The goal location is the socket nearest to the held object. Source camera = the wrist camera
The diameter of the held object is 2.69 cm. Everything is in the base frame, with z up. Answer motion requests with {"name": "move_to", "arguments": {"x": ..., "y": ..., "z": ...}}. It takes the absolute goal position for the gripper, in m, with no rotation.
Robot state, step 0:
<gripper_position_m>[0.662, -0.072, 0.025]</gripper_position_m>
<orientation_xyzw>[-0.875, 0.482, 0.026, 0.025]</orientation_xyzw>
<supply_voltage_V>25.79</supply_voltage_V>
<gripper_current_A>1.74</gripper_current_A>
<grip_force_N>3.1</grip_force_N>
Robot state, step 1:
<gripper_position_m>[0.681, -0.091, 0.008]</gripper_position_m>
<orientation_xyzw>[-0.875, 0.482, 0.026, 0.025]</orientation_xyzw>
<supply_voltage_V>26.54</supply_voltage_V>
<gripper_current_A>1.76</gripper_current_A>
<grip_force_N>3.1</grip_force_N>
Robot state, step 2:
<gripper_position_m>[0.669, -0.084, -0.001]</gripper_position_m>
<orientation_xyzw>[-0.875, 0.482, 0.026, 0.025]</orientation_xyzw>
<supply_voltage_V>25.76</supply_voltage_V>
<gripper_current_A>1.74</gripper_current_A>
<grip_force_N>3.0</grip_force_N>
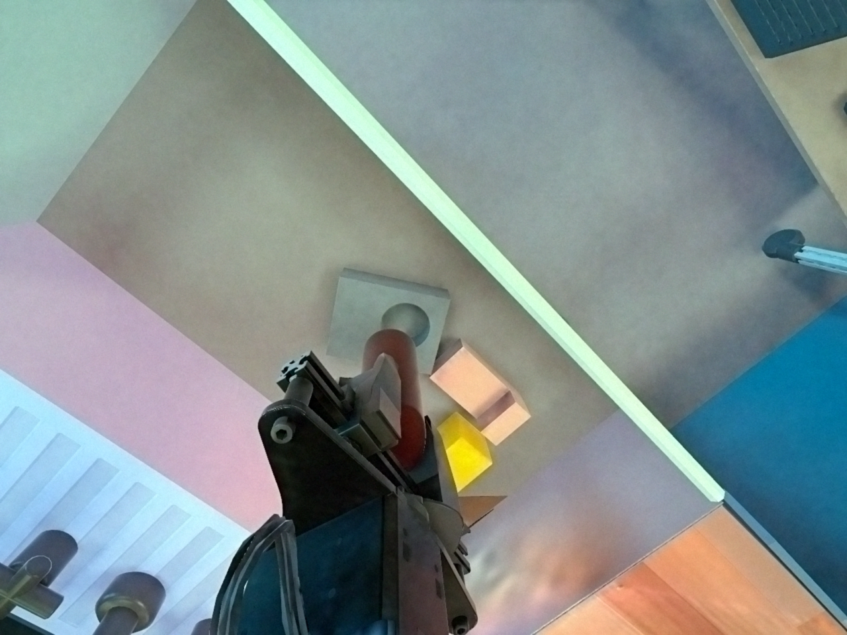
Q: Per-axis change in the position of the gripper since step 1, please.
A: [-0.012, 0.007, -0.009]

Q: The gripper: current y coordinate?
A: -0.084 m
